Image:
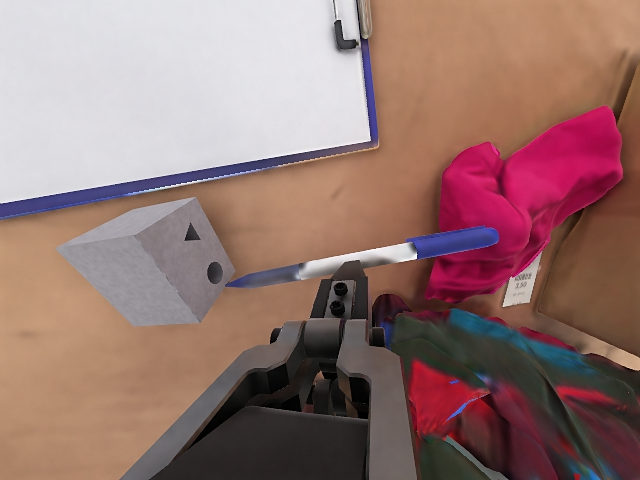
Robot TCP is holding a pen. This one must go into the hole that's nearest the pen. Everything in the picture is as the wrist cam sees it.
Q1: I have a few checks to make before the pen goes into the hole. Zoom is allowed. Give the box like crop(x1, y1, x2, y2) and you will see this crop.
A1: crop(190, 230, 290, 330)
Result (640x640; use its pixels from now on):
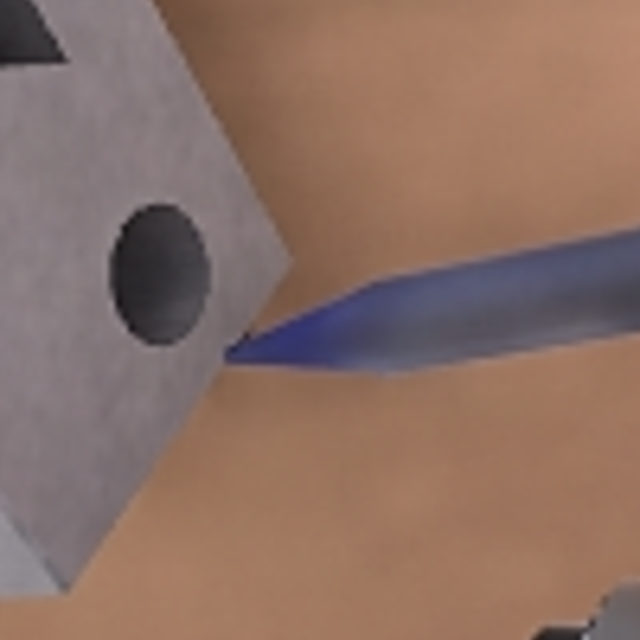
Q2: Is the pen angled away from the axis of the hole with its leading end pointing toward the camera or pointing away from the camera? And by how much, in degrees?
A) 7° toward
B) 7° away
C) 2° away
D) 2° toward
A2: A
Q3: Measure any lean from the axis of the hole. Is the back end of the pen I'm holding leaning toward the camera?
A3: No.
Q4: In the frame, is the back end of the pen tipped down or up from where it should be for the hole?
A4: up
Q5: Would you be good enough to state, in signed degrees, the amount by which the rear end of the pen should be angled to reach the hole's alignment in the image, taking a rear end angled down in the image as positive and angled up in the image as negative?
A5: +5°
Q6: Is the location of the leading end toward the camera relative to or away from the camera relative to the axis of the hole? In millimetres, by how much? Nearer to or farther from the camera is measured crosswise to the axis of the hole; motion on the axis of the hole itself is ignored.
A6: Toward, 2 mm
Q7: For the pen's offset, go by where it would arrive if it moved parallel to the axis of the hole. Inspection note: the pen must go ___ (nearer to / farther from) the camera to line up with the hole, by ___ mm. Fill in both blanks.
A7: Farther from, 2 mm
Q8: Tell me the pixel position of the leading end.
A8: (227, 356)
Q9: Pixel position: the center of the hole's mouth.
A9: (162, 274)
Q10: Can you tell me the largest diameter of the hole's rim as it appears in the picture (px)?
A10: 145 px
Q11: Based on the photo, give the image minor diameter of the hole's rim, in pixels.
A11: 99 px
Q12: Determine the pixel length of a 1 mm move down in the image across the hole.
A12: 10.1
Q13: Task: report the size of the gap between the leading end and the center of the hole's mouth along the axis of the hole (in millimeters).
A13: 8 mm
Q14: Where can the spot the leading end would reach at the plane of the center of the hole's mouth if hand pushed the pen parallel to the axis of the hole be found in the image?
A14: (152, 363)
